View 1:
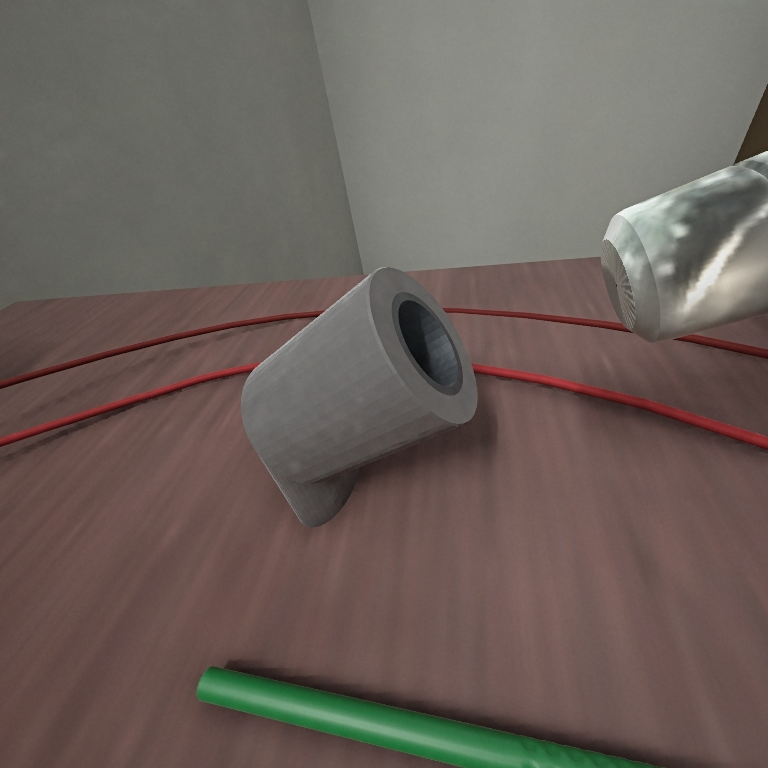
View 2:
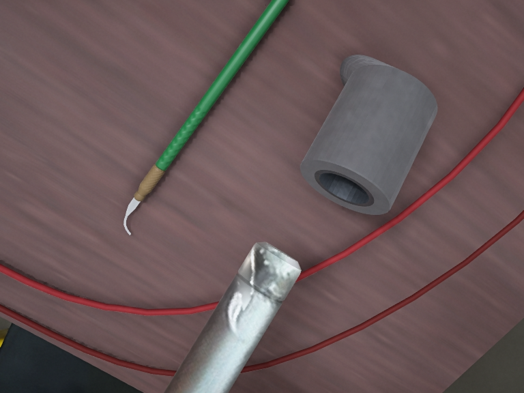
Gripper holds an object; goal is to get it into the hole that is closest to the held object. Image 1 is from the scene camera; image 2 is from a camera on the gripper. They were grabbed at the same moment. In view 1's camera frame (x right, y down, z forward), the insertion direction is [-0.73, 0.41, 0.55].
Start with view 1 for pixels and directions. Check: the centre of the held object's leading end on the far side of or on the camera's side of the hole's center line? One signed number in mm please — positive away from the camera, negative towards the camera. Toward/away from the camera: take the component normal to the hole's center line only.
-6.7
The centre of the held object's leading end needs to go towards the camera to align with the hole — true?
no
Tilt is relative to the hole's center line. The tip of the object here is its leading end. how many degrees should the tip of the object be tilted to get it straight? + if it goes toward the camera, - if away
-9.2°
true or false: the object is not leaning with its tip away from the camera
true
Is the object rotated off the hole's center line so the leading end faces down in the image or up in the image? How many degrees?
10.9° up
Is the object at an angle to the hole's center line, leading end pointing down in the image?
no
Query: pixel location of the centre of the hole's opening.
[430, 342]
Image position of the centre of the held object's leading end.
[616, 285]
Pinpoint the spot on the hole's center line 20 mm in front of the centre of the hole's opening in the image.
[508, 296]
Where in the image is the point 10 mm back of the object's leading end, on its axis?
[691, 260]
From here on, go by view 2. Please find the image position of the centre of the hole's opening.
[343, 188]
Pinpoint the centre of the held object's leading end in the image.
[281, 251]
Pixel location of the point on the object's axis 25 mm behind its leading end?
[248, 305]
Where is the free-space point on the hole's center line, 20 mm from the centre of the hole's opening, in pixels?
[322, 229]
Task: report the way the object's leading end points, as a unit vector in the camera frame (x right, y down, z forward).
[0.52, -0.85, 0.03]
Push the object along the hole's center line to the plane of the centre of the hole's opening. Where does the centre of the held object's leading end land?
[322, 176]
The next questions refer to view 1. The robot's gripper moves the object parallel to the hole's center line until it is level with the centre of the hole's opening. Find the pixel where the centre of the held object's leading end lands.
[435, 378]
